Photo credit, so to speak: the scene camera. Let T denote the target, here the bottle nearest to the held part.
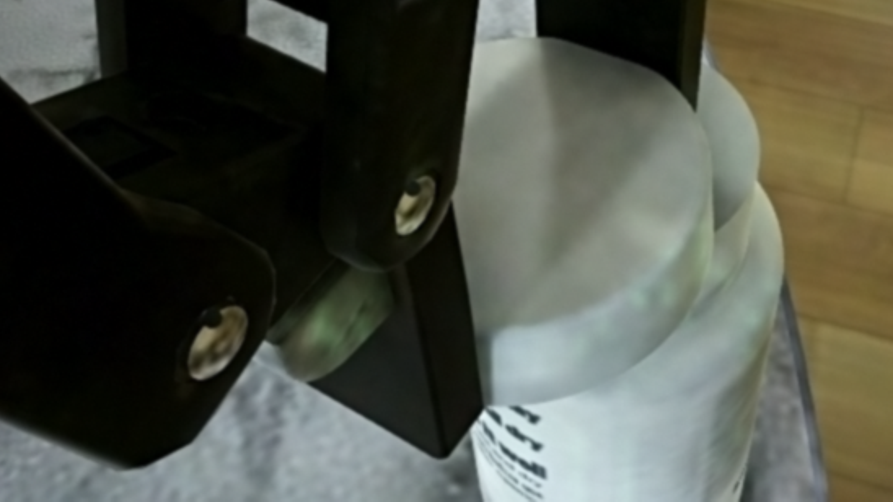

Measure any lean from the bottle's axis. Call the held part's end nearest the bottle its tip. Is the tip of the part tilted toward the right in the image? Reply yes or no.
yes

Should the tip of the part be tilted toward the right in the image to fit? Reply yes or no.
no

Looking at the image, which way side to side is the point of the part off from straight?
Right

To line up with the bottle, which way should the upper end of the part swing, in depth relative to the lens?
Toward the lens

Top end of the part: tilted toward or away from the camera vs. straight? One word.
away

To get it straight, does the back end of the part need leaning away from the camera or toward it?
Toward the camera

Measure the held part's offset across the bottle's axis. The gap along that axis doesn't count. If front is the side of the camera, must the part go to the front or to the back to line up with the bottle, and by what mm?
To the back, 17.5 mm.

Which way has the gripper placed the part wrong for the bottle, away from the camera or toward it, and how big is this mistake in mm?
Toward the camera, 17.5 mm.

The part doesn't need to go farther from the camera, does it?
Yes, it does.

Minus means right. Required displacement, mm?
-12.1 mm

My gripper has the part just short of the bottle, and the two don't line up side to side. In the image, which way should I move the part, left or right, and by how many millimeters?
Right, 12.1 mm
